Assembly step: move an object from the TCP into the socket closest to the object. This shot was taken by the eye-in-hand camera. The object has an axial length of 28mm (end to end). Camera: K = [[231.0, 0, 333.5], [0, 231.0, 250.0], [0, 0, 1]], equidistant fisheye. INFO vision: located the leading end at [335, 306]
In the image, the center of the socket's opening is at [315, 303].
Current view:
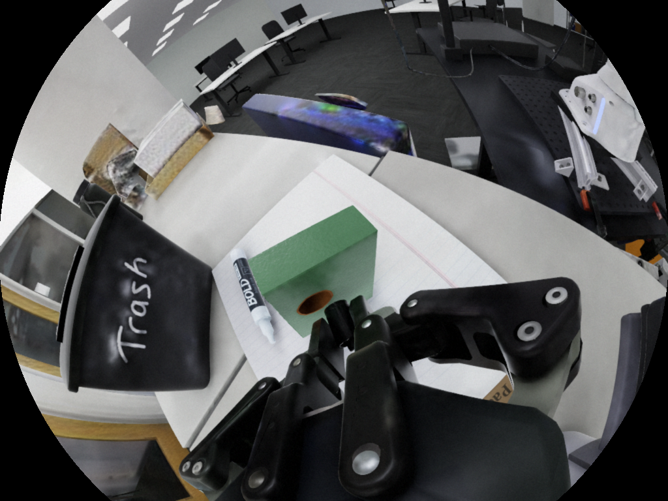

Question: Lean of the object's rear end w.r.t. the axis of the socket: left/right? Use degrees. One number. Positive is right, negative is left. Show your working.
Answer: Leading end at [335, 306]
20 mm back along its center line: [351, 336]
If it were straight, that would be at [354, 334]
The difference has a component of 3.5 px left
At about 1.82 px/mm, that's 3.5 / 1.82 = 1.9 mm
Its rear end leans asin(1.9 / 20) = 5° that way, so its leading end points right
=> -5

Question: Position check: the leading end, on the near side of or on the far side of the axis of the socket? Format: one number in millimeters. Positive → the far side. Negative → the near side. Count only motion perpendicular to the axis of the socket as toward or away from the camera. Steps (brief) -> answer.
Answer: Leading end at [335, 306], socket at [315, 303]
Gap along the axis ≈ 8.7 mm
Pushed straight in, it lands at [328, 295]
Its miss has a component of 0.1 px to the near side
Scale that way ≈ 0.69 px/mm
Offset = 0.1 / 0.69 = 0.1 mm
=> -0.1

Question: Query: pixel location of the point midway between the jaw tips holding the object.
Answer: [345, 321]

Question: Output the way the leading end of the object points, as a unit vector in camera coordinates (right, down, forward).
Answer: [-0.42, -0.71, 0.56]
